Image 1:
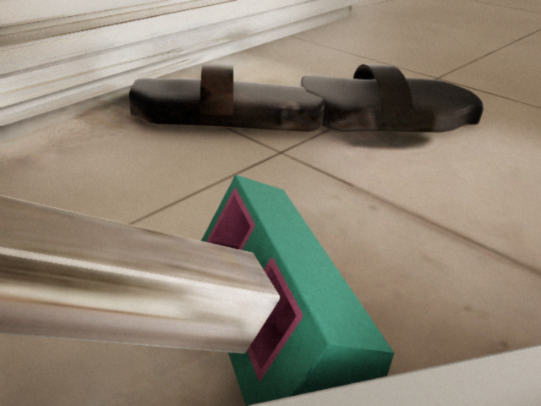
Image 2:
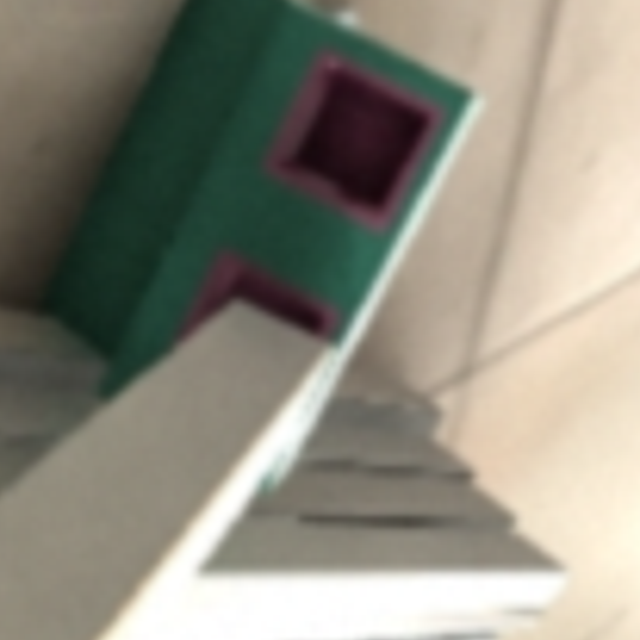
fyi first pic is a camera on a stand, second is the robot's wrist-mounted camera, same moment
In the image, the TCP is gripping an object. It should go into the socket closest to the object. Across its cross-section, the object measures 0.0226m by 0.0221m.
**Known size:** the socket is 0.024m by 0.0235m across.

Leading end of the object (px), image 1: (248, 301)
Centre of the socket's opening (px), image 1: (265, 317)
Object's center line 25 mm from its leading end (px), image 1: (176, 290)
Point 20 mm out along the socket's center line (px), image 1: (211, 309)
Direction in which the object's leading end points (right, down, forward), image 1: [0.78, 0.24, 0.57]
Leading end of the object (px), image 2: (263, 369)
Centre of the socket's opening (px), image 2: (251, 338)
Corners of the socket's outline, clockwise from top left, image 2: (226, 262), (326, 317), (276, 414), (178, 359)
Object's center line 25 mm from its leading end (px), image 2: (234, 400)
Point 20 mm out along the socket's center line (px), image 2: (227, 353)
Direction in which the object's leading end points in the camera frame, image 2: [0.25, -0.31, 0.92]
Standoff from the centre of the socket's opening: 10.8 mm
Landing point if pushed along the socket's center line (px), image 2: (274, 361)
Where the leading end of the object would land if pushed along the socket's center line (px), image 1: (276, 306)
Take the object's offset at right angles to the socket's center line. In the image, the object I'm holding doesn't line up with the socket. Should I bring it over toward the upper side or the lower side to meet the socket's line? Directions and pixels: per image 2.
upper
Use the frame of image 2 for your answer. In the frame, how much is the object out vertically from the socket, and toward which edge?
4.5 mm, toward the bottom edge
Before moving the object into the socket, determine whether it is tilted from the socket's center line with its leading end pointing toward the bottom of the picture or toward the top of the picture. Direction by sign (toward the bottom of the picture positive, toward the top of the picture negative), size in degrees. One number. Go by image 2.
-4
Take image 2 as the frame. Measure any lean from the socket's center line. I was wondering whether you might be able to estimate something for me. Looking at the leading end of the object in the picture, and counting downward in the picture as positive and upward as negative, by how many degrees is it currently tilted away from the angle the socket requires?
-4°
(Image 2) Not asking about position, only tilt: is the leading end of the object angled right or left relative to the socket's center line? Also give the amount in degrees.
Left, 1°
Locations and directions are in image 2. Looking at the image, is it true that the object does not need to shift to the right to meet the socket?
Yes
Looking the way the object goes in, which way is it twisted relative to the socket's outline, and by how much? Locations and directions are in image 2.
Counterclockwise, 2°
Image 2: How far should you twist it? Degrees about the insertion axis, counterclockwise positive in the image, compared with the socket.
-2
